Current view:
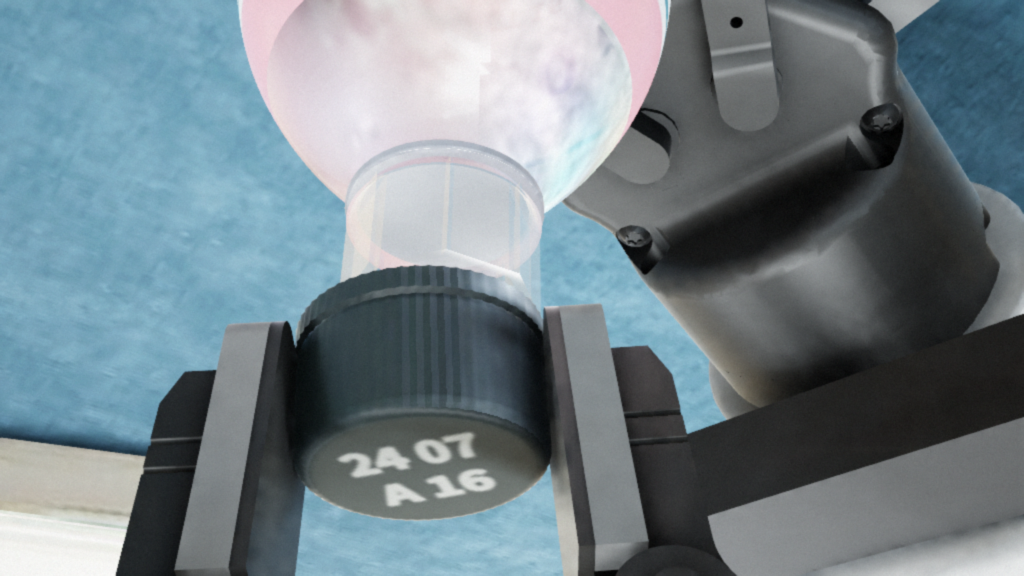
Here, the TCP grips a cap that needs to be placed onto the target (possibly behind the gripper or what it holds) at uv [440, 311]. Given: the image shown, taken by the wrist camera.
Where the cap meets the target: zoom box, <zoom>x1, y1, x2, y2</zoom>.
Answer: <zoom>170, 110, 620, 560</zoom>
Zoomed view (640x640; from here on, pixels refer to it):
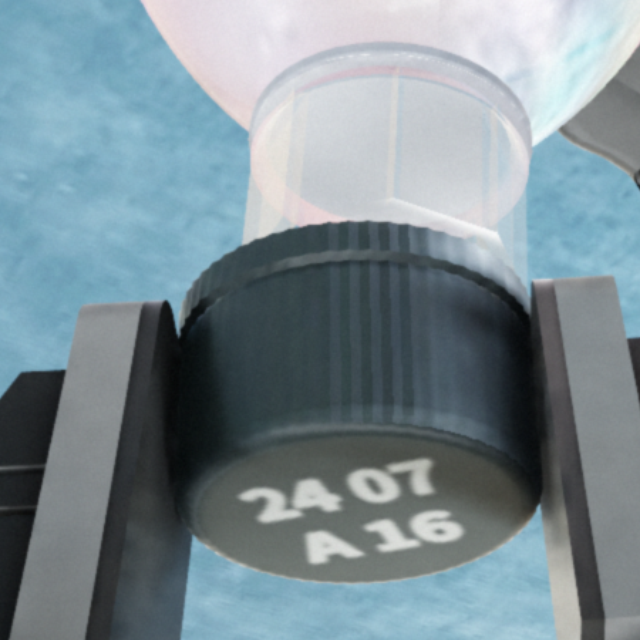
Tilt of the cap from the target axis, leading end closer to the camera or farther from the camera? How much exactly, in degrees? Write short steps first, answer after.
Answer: If it were straight, the cap would be seen about 56° from end-on
It's seen about 57° from end-on
Its back end leans 57 - 56 = 1° farther from the camera, so its leading end points closer to the camera
=> 1° closer
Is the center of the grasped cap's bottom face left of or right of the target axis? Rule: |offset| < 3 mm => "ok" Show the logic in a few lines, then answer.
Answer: Leading end at (357, 322), target at (384, 287)
Gap along the axis ≈ 4.1 mm
Pushed straight on, it lands at (359, 284)
Its miss has a component of 24.5 px left
Scale that way ≈ 11.16 px/mm
Offset = 24.5 / 11.16 = 2.2 mm
=> ok
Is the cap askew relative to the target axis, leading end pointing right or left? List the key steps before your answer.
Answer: Leading end at (357, 322)
10 mm back along its center line: (359, 422)
If it were straight, that would be at (352, 420)
The difference has a component of 7.3 px right
At about 11.82 px/mm, that's 7.3 / 11.82 = 0.6 mm
Its back end leans asin(0.6 / 10) = 3° that way, so its leading end points left
=> Left
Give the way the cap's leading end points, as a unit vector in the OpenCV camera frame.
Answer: [-0.06, -0.82, 0.57]
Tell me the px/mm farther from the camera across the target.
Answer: 6.4
